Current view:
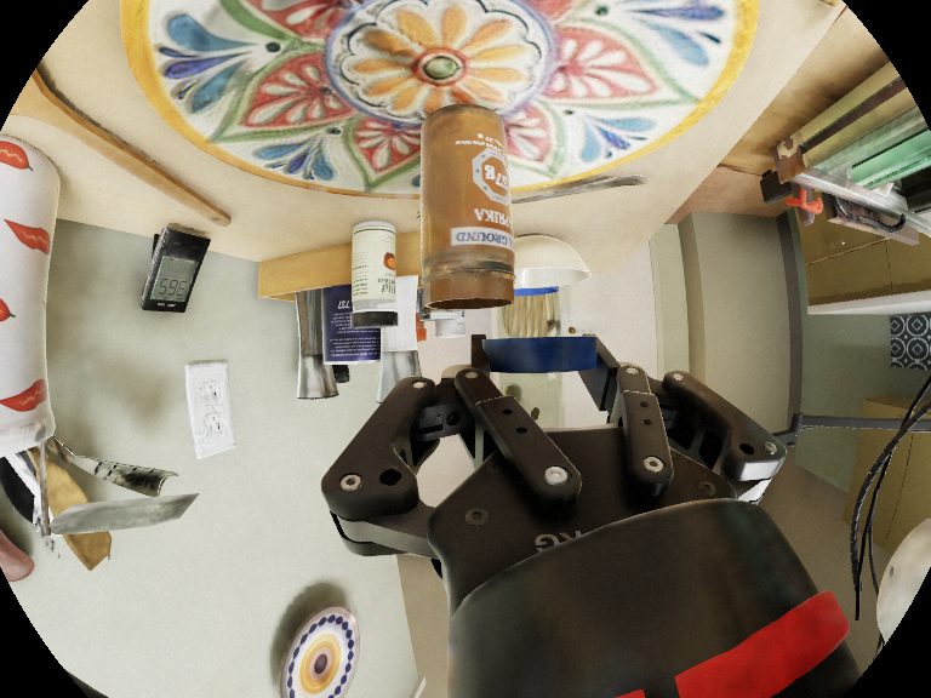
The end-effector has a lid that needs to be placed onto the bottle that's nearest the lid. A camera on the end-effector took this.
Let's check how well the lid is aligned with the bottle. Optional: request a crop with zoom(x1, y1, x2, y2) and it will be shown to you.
zoom(390, 150, 790, 550)
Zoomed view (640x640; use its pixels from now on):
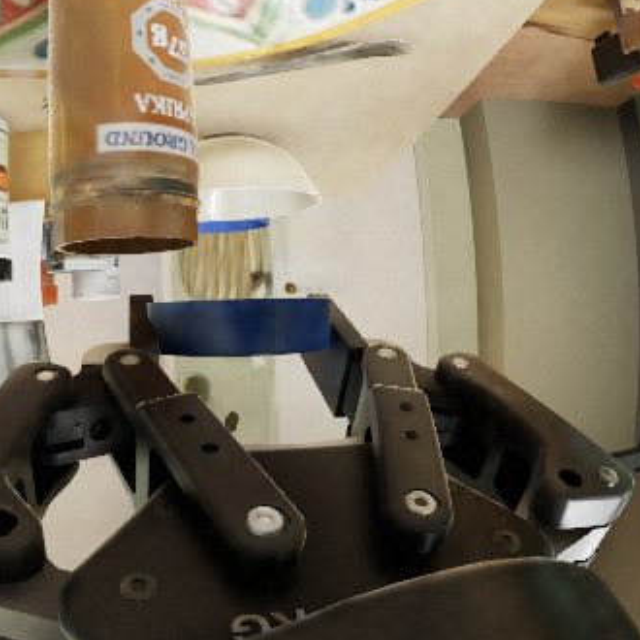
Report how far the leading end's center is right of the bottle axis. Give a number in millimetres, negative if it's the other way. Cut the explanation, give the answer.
32
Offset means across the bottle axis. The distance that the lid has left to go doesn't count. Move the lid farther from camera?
Yes
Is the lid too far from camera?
No
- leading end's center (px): (238, 300)
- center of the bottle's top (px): (127, 247)
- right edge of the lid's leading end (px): (327, 297)
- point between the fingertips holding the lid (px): (226, 319)
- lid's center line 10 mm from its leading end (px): (239, 336)
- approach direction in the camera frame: [-0.04, -1.00, -0.01]
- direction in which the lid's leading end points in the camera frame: [-0.03, -1.00, -0.01]
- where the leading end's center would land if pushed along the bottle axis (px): (235, 237)
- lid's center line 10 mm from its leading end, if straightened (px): (239, 336)
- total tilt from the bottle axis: 0.5 deg
